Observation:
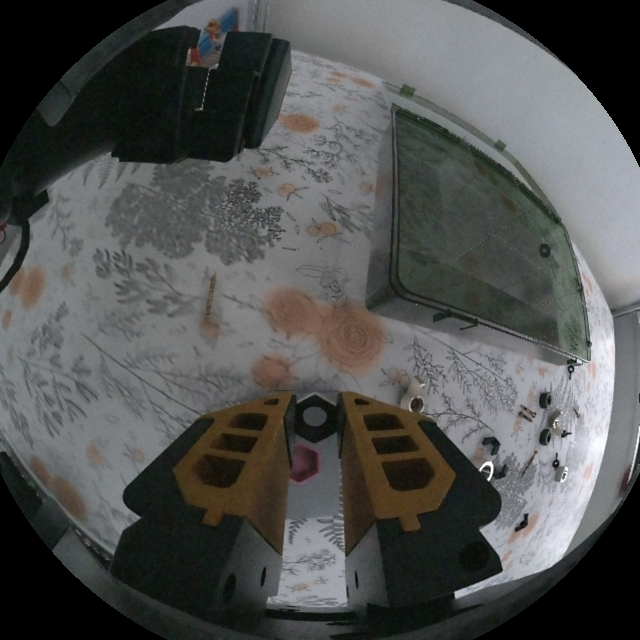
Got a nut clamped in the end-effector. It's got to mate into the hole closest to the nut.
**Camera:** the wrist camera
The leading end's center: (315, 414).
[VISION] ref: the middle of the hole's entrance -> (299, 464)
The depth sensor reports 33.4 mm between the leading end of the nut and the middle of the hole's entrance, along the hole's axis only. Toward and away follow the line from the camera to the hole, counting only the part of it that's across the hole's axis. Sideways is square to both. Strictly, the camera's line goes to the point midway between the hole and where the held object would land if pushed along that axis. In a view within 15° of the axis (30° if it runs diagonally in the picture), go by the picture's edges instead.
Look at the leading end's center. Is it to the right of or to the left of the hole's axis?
right
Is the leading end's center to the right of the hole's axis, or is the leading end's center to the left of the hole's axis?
right
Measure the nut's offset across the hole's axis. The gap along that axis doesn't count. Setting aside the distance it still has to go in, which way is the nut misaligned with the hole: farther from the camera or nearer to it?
Nearer
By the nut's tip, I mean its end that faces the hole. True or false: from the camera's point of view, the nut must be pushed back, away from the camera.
True
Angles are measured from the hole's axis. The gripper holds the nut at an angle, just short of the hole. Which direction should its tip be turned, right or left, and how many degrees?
Left, 12 degrees
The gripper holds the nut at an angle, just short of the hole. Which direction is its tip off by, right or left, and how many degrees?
Right, 12 degrees
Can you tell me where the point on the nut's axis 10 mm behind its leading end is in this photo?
(314, 419)
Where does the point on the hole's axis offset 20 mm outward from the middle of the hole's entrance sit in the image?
(304, 477)
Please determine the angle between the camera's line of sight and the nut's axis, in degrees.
12
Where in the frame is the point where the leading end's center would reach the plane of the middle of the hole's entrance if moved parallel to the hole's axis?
(303, 404)
